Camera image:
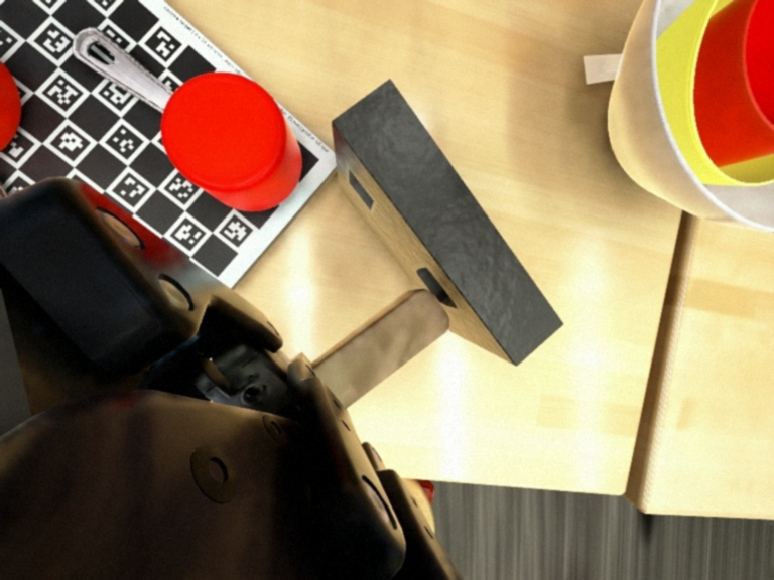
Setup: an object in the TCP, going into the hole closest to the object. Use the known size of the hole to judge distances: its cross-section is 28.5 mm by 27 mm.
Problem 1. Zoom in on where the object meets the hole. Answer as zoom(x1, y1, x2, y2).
zoom(310, 190, 550, 430)
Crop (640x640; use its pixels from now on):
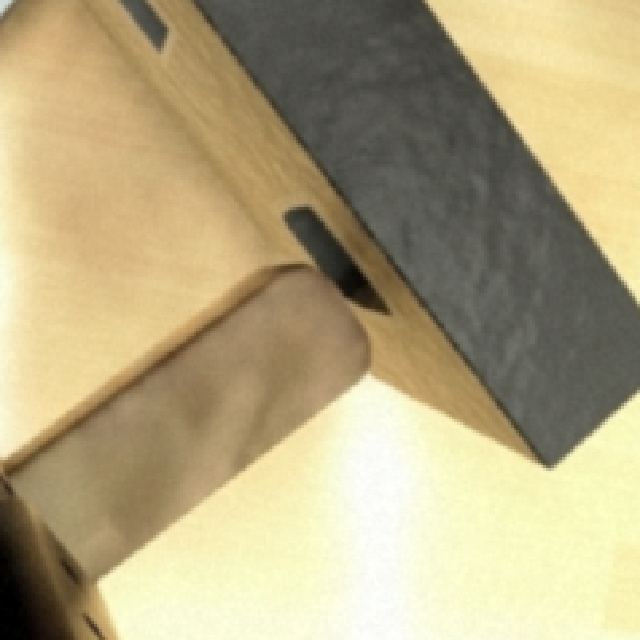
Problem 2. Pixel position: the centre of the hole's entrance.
(330, 259)
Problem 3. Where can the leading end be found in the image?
(319, 304)
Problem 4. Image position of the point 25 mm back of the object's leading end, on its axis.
(224, 382)
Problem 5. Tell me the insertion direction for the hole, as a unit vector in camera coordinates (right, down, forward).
[0.77, -0.63, 0.08]
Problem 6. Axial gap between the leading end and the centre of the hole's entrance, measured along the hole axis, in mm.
8.8 mm
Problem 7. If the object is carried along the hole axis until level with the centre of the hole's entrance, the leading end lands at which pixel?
(353, 276)
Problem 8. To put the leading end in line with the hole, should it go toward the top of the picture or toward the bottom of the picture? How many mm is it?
up, 5.4 mm
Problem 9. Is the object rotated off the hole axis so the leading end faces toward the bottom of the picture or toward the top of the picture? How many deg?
down, 1°
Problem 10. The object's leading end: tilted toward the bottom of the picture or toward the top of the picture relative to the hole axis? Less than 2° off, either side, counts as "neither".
neither
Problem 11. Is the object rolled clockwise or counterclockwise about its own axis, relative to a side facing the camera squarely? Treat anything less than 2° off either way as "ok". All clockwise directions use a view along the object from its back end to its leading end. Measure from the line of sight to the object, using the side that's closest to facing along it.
clockwise
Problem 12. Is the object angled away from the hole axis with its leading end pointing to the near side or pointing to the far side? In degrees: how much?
far side, 14°
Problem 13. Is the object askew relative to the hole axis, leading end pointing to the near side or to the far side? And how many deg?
far side, 14°
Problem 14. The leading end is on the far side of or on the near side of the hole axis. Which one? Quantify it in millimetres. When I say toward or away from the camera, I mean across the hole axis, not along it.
Can't tell exactly from this view: probably between 11.0 mm to the near side and 0.0 mm. A closer look or another angle would help.
